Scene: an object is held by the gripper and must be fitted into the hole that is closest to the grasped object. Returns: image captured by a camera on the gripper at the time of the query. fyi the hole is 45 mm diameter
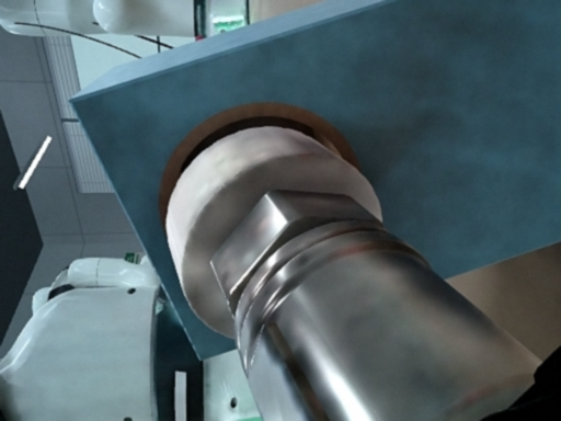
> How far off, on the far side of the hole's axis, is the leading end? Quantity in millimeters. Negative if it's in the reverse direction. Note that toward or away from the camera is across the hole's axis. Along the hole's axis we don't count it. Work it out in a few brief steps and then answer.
Leading end at (260, 216), hole at (264, 205)
Gap along the axis ≈ 6.9 mm
Pushed straight in, it lands at (257, 204)
Its miss has a component of 3.2 px closer to the camera
Scale that way ≈ 3.6 px/mm
Offset = 3.2 / 3.6 = 0.9 mm
Answer: -0.9
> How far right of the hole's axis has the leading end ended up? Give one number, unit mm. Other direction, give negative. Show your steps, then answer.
Leading end at (260, 216), hole at (264, 205)
Gap along the axis ≈ 6.9 mm
Pushed straight in, it lands at (257, 204)
Its miss has a component of 7.0 px left
Scale that way ≈ 4.0 px/mm
Offset = 7.0 / 4.0 = 1.8 mm
Answer: -1.8
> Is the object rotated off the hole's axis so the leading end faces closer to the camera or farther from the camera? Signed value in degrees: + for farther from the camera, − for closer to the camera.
-5
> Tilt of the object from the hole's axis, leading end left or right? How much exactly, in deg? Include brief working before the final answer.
Leading end at (260, 216)
50 mm back along its center line: (377, 374)
If it were straight, that would be at (305, 382)
The difference has a component of 72.6 px right
At about 7.33 px/mm, that's 72.6 / 7.33 = 9.9 mm
Its tail end leans asin(9.9 / 50) = 11° that way, so its leading end points left
Answer: Left, 11 degrees
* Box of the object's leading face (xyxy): [165, 125, 341, 293]
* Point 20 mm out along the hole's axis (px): (276, 245)
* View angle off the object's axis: 33 degrees
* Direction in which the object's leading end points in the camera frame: [-0.37, -0.43, 0.83]
